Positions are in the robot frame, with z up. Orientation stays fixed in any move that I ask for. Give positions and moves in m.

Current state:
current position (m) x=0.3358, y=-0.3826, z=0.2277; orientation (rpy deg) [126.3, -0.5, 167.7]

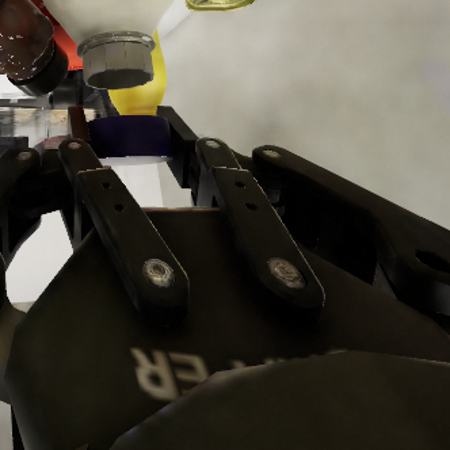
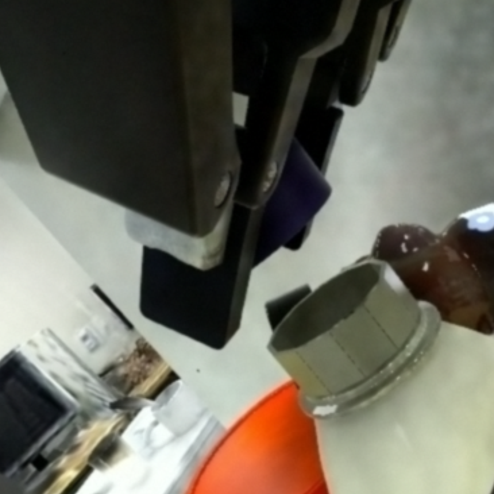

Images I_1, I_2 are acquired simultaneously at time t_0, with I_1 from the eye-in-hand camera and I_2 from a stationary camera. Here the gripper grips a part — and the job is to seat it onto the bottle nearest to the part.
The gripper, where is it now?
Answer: x=0.3358, y=-0.3826, z=0.2277
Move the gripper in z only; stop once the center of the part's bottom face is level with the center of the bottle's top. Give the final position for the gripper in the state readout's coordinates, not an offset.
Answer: x=0.3358, y=-0.3826, z=0.2065
